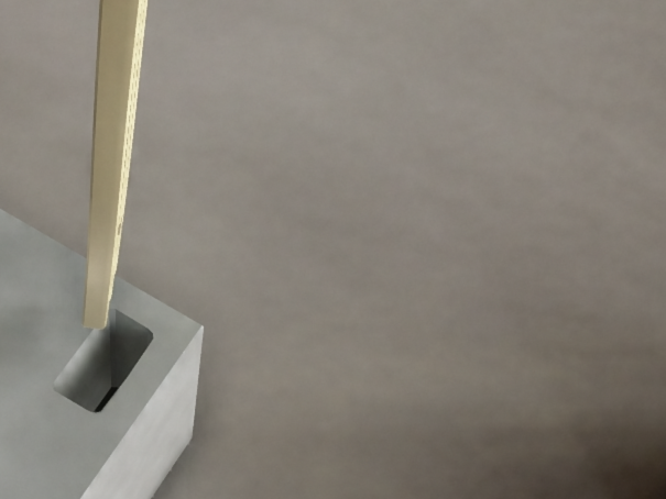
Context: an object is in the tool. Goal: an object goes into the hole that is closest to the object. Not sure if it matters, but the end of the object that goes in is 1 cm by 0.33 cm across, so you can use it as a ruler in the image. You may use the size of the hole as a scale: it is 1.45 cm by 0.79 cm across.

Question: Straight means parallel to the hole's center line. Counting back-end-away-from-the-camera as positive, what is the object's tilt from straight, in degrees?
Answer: -5 degrees
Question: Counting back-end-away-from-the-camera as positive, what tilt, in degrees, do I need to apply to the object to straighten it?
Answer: 5 degrees
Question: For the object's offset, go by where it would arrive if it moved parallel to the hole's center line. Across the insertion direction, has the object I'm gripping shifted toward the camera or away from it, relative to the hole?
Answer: It has shifted away from the camera.
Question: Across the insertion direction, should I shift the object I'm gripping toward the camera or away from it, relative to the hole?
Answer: I should shift it toward the camera.
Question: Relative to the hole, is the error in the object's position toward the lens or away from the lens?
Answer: Away from the lens
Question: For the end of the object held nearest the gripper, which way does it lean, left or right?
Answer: right
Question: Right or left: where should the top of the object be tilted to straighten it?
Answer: left
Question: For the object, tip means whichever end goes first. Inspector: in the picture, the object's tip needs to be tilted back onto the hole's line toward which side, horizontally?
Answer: Right
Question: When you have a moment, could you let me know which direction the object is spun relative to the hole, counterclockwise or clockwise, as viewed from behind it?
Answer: Counterclockwise
